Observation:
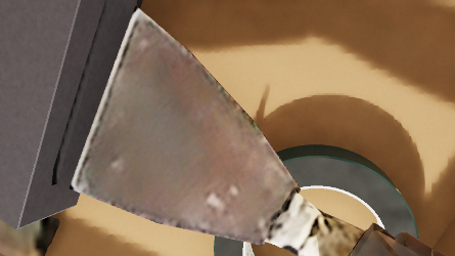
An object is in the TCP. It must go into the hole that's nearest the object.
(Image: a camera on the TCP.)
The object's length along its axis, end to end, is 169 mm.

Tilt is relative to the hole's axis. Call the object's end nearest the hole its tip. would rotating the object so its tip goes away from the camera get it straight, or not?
yes
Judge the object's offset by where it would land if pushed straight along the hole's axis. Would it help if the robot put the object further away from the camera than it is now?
No
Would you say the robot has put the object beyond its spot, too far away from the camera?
Yes
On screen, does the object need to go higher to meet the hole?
No
